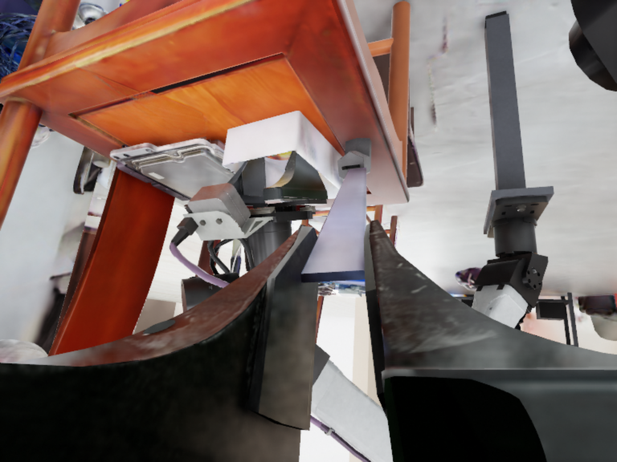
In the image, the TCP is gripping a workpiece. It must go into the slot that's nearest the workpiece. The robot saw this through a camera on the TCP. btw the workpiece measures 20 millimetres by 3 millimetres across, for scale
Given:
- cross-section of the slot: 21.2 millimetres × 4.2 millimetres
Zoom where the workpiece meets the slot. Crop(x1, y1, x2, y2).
crop(310, 130, 410, 230)
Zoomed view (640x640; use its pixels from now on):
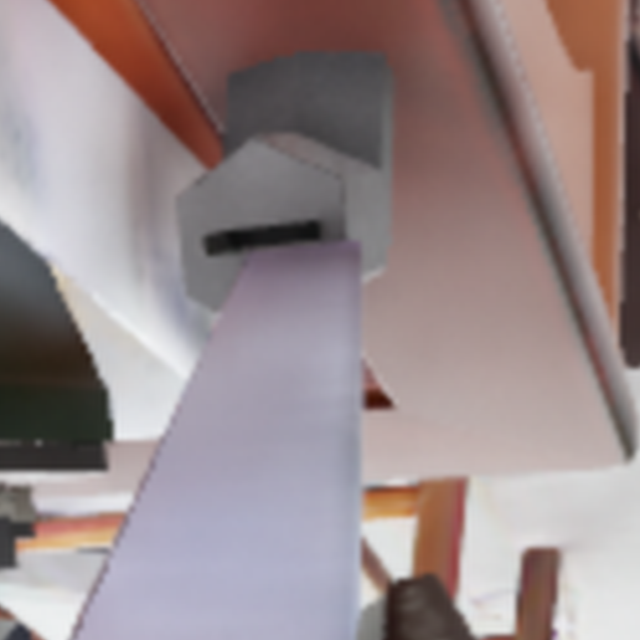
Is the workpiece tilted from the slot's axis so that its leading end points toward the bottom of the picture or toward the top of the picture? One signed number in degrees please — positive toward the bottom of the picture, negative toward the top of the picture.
-2
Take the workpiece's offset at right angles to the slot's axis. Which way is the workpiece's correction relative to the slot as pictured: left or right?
Left
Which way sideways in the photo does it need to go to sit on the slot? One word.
left
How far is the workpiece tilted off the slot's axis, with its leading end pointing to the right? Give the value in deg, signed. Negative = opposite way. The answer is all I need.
-12
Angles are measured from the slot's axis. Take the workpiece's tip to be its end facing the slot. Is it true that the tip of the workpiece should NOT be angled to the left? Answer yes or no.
yes
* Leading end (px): (304, 254)
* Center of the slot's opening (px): (261, 238)
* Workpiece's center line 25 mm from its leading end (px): (300, 270)
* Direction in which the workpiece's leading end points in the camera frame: [0.16, -0.28, 0.95]
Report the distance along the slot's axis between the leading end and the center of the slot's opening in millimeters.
Hard to tell at this size: roughly 0 to 21 mm. A closer look would help.
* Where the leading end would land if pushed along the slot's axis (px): (307, 253)
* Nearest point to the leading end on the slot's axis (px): (258, 239)
